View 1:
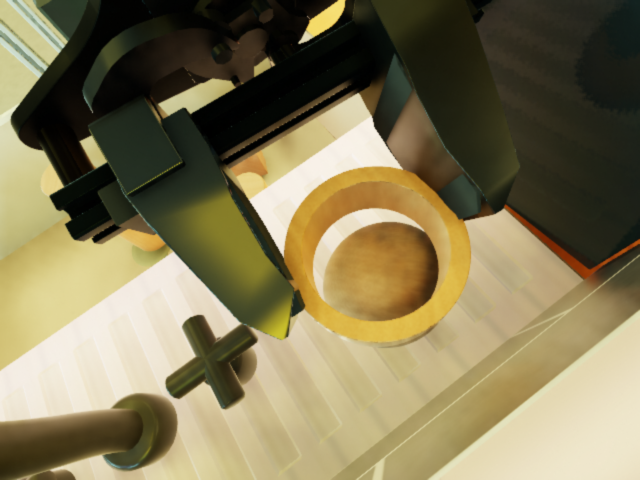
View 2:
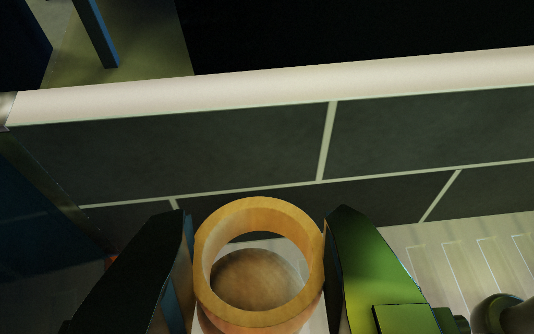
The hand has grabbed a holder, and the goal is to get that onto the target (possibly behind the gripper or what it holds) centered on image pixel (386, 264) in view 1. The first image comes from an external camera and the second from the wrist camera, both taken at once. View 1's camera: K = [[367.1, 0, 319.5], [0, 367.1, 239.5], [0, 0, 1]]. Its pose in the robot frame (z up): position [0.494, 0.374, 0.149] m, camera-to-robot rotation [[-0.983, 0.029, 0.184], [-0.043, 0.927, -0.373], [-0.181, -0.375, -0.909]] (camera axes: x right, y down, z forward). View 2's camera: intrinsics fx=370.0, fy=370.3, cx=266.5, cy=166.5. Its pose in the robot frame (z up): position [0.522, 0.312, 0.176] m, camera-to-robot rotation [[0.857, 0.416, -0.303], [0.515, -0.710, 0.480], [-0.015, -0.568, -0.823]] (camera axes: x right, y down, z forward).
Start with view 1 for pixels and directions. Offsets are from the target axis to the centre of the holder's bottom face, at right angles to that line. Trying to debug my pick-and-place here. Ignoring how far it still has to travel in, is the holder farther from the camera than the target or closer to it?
Closer
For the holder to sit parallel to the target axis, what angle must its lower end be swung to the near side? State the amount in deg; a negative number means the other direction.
+3
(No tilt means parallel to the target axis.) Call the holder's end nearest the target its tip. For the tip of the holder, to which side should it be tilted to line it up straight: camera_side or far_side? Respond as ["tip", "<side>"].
["tip", "camera_side"]
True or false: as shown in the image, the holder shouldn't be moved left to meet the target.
True
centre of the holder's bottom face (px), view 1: [374, 265]
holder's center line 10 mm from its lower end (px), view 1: [374, 254]
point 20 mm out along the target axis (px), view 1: [385, 237]
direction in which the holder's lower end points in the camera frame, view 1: [0.14, 0.33, 0.93]
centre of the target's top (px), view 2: [248, 284]
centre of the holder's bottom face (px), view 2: [259, 275]
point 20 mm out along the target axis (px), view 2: [244, 264]
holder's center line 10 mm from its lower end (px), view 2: [258, 262]
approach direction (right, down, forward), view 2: [0.02, 0.57, 0.82]
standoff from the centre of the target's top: 7.8 mm
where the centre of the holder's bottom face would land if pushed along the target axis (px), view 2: [260, 282]
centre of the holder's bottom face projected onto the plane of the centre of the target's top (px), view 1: [375, 274]
